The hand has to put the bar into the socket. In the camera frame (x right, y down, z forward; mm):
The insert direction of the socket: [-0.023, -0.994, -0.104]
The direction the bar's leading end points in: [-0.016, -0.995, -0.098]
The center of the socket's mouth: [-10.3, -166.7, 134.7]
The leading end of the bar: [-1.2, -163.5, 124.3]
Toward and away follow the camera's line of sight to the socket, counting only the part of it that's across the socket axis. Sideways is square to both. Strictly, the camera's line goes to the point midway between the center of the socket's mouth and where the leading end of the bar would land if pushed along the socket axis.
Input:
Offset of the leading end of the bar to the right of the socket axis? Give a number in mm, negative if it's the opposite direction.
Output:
+8.9
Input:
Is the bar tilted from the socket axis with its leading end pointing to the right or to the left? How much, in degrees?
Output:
0°
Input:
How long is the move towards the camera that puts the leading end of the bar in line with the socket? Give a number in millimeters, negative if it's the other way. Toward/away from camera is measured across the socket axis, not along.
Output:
-10.8
